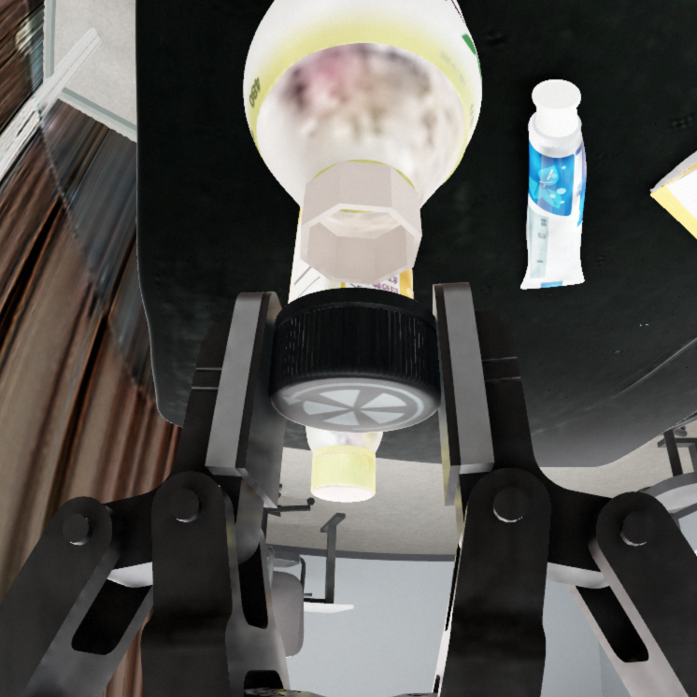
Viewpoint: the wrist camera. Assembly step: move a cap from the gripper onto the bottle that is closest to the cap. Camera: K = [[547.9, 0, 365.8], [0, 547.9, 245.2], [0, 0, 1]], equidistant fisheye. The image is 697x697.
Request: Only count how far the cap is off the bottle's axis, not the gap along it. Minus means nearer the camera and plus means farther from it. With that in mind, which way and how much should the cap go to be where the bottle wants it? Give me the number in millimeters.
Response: -6.1 mm

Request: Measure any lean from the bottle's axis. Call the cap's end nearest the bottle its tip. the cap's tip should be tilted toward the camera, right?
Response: no

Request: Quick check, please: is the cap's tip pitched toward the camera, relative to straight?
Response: Yes

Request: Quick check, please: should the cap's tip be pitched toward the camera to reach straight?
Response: No
